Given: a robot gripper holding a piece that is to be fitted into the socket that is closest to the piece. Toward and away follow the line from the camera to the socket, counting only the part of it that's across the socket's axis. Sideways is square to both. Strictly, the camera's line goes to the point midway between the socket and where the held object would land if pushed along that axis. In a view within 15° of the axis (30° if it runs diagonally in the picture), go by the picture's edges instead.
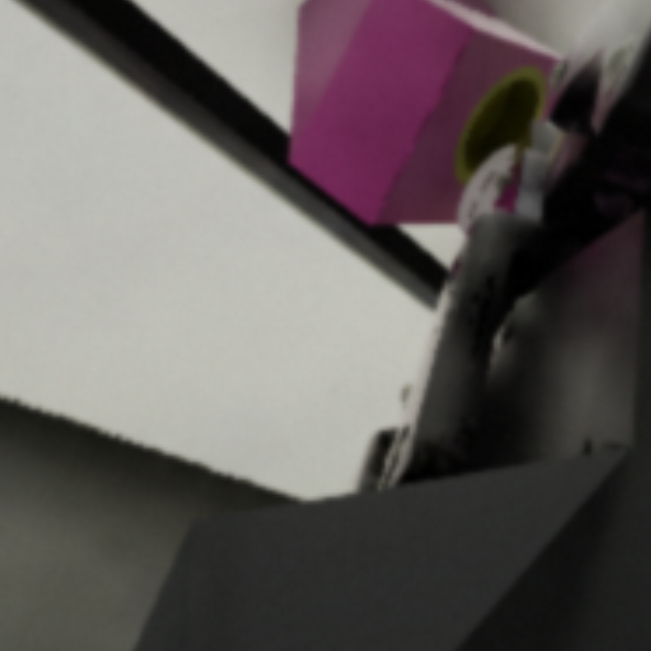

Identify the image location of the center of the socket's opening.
(502, 127)
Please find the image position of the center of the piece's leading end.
(492, 190)
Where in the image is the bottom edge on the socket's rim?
(471, 174)
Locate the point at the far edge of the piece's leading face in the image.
(512, 201)
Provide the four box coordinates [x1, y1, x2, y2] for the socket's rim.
[464, 78, 538, 176]
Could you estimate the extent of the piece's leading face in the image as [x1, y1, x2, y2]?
[456, 144, 526, 235]
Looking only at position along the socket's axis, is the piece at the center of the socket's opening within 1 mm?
No
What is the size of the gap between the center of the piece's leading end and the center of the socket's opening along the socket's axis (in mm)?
7.0
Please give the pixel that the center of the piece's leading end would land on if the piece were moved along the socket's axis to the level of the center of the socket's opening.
(467, 172)
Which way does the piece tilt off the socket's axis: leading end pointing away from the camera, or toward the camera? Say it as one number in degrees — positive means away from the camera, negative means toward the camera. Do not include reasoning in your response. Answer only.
1
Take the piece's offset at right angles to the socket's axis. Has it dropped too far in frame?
Yes
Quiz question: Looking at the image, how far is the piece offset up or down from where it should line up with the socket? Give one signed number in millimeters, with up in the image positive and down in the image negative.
-11.7 mm
